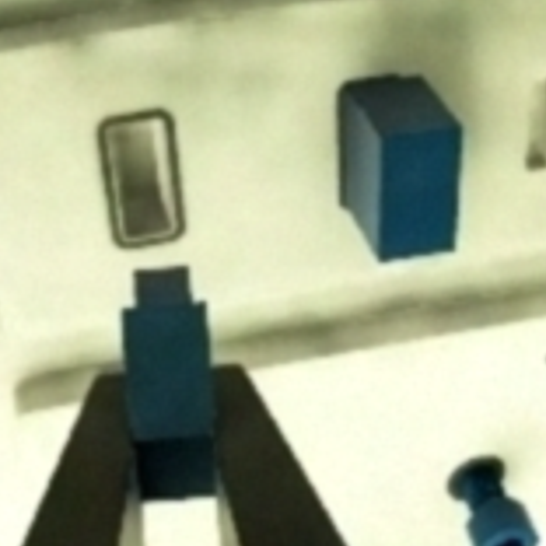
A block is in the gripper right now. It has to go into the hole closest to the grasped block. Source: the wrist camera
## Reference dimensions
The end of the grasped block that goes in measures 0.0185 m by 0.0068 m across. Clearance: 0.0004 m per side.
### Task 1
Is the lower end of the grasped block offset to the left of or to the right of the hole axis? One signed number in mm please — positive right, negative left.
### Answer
-2.6
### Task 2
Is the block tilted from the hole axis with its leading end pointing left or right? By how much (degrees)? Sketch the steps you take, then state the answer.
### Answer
Leading end at (167, 326)
20 mm back along its center line: (175, 434)
If it were straight, that would be at (199, 434)
The difference has a component of 23.2 px left
At about 8.85 px/mm, that's 23.2 / 8.85 = 2.6 mm
Its tail end leans asin(2.6 / 20) = 7° that way, so its leading end points right
Answer: right, 7 deg
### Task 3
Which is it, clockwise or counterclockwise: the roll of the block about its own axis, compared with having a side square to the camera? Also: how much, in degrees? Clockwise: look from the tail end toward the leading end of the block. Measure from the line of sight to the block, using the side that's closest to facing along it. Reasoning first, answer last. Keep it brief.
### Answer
Across its leading end, its midline runs from (141, 329) to (194, 324)
Square to the camera, that would run from (141, 328) to (194, 325)
So it's rolled about 2° counterclockwise
Answer: counterclockwise, 2 deg
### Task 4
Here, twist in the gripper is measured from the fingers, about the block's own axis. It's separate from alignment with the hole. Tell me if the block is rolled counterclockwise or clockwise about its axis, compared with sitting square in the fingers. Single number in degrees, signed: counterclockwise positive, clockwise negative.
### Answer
1
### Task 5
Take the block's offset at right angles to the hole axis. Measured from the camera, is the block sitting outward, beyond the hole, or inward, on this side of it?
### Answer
Outward
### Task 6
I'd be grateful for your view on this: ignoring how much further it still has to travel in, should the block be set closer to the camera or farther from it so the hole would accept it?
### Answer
closer
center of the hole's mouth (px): (142, 181)
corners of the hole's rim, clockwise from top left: (108, 128), (161, 119), (174, 231), (125, 240)
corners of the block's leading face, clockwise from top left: (133, 269), (188, 264), (199, 380), (148, 384)
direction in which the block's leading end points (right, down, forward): [0.01, -0.69, 0.72]
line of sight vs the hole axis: 32 deg
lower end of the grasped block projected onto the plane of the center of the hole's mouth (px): (129, 197)
